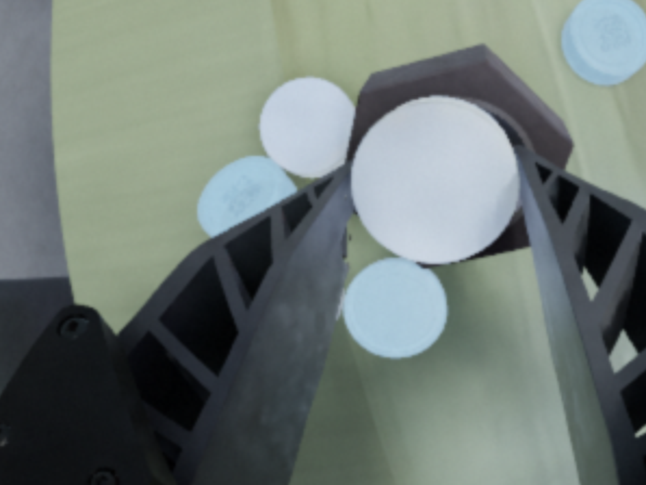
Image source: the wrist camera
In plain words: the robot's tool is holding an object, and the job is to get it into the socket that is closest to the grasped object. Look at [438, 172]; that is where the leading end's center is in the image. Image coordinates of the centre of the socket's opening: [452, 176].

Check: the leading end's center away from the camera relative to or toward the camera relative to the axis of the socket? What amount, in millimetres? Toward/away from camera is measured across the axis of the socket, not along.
toward, 3.2 mm

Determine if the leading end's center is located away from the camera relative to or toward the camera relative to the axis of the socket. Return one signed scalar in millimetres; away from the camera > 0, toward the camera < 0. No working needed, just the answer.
-3.2

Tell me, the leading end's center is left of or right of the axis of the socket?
left

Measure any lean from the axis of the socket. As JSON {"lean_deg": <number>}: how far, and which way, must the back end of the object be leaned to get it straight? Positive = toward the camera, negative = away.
{"lean_deg": -15}

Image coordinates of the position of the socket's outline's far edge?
[444, 240]

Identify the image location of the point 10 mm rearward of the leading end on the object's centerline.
[434, 184]

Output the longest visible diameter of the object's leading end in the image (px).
154 px

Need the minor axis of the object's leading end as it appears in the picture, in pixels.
148 px

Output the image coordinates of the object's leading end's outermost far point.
[429, 244]

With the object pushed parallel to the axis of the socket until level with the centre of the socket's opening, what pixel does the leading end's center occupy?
[439, 162]

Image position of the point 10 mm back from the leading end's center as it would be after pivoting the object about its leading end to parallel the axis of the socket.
[435, 196]

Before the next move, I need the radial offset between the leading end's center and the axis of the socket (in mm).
4.4 mm
